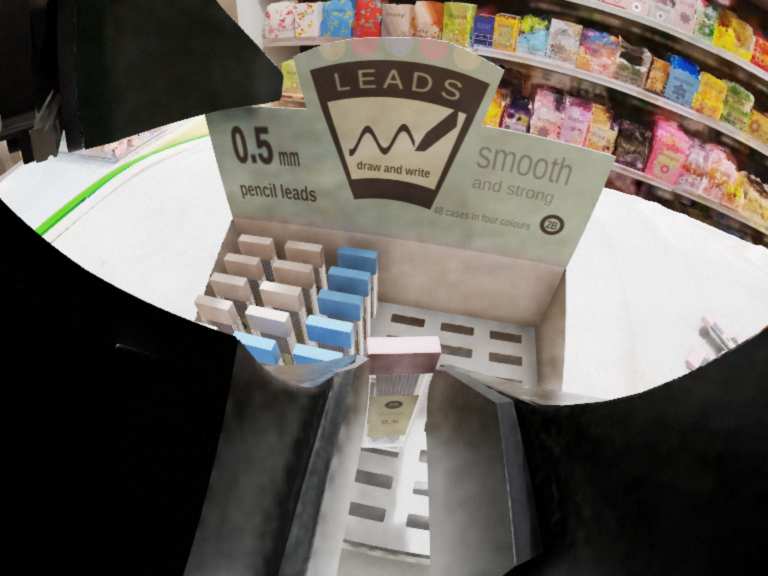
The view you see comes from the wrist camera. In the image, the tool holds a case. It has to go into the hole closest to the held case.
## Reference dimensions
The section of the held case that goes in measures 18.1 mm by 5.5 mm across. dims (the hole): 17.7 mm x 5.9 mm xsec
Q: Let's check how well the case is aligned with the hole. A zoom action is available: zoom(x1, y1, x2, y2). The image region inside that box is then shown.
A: zoom(300, 360, 430, 490)
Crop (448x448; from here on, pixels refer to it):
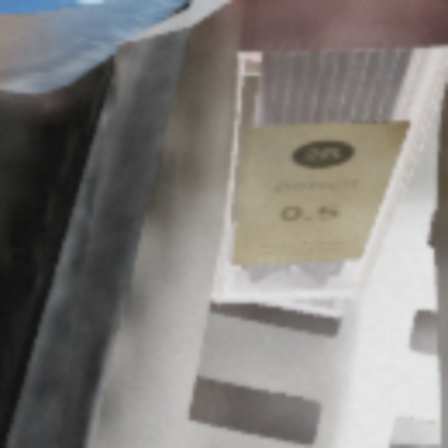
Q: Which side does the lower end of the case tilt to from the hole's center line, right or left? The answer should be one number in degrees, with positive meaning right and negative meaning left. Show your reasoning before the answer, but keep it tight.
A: Lower end at [286, 281]
50 mm back along its center line: [327, 96]
If it were straight, that would be at [296, 83]
The difference has a component of 31.0 px right
At about 11.68 px/mm, that's 31.0 / 11.68 = 2.7 mm
Its top leans asin(2.7 / 50) = 3° that way, so its lower end points left
Final answer: -3
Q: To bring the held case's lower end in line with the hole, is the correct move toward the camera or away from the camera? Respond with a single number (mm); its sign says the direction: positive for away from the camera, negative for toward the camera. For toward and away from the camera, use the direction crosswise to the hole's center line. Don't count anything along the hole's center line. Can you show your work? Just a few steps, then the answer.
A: Lower end at [286, 281], hole at [270, 302]
Gap along the axis ≈ 3.6 mm
Pushed straight in, it lands at [285, 291]
Its miss has a component of 11.7 px away from the camera
Scale that way ≈ 7.57 px/mm
Offset = 11.7 / 7.57 = 1.5 mm
Final answer: -1.5
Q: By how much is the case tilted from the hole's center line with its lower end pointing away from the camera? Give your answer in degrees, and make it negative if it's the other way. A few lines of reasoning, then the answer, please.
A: Lower end at [286, 281]
50 mm back along its center line: [327, 96]
If it were straight, that would be at [296, 83]
The difference has a component of 11.6 px toward the camera
At about 10.14 px/mm, that's 11.6 / 10.14 = 1.1 mm
Its top leans asin(1.1 / 50) = 1° that way, so its lower end points away from the camera
Final answer: 1
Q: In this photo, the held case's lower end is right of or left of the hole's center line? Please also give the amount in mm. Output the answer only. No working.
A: 1.8 mm right
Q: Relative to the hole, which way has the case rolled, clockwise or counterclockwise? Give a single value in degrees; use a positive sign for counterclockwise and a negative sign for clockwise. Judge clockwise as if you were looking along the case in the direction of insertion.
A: 16
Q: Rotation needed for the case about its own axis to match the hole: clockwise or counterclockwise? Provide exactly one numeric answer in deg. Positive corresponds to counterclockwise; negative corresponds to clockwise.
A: -16
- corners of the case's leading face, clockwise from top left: [209, 263], [359, 257], [363, 299], [211, 305]
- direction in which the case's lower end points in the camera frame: [-0.07, 0.67, 0.74]
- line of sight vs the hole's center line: 19°
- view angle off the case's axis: 19°
